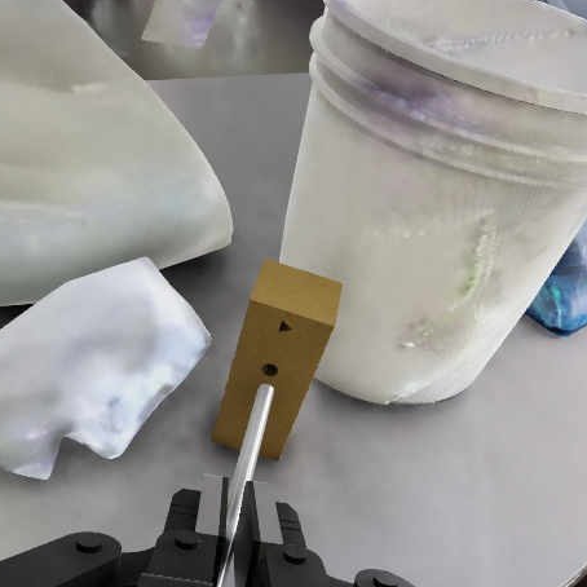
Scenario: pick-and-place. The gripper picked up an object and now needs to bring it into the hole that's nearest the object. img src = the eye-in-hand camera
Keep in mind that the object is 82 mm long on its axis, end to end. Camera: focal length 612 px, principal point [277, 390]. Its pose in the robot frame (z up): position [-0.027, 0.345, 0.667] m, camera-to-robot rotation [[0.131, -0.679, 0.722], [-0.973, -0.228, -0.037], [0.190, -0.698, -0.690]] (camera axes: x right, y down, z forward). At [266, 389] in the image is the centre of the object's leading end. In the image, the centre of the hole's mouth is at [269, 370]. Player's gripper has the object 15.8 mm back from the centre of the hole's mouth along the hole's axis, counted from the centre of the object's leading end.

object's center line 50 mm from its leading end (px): [237, 497]
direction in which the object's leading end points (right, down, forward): [0.16, -0.65, 0.74]
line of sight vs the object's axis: 42.3°
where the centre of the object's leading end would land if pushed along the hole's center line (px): [273, 362]
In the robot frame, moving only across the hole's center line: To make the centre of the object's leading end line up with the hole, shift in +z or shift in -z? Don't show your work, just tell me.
-z
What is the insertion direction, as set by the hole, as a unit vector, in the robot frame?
[1.00, -0.04, 0.00]
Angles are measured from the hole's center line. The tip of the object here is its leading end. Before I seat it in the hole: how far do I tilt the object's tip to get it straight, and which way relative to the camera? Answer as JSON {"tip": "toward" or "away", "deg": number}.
{"tip": "toward", "deg": 1.6}
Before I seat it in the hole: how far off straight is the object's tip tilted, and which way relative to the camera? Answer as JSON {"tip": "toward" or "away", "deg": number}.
{"tip": "away", "deg": 1.6}
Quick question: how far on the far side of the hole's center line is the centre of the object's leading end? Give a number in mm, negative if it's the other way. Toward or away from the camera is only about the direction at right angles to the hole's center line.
-5
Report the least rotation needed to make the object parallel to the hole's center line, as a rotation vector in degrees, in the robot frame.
[0, -2, 0]
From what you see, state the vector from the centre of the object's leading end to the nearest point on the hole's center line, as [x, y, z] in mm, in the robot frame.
[0.0, 0.8, -4.6]
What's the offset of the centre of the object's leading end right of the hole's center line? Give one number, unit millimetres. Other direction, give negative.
1
